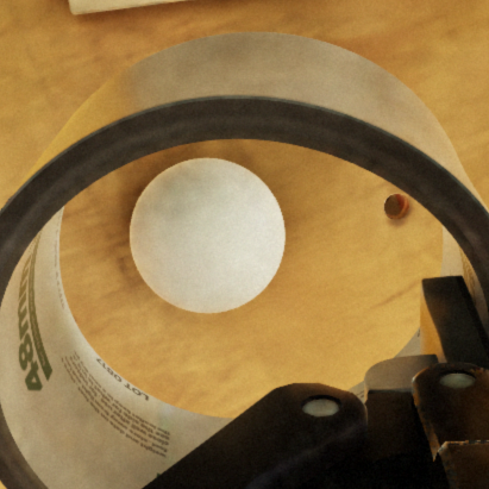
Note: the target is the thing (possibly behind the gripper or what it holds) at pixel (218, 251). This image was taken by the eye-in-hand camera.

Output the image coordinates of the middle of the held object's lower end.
(248, 254)
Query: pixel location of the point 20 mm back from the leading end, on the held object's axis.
(243, 296)
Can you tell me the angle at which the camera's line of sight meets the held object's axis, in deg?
23
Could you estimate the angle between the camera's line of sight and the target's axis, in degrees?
15
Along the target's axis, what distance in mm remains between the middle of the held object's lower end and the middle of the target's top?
Can't tell exactly when looking along the axis: probably 20 to 45 mm. A side view would settle it.
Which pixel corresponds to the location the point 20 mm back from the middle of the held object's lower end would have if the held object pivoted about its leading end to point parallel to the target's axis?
(267, 277)
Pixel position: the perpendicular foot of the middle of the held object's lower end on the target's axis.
(244, 286)
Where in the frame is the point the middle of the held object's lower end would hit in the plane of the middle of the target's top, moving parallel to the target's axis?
(222, 223)
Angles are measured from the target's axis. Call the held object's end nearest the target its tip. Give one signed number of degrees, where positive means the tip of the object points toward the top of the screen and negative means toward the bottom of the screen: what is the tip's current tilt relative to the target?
11
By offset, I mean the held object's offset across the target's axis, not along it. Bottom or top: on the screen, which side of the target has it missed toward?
top
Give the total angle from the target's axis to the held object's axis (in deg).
16
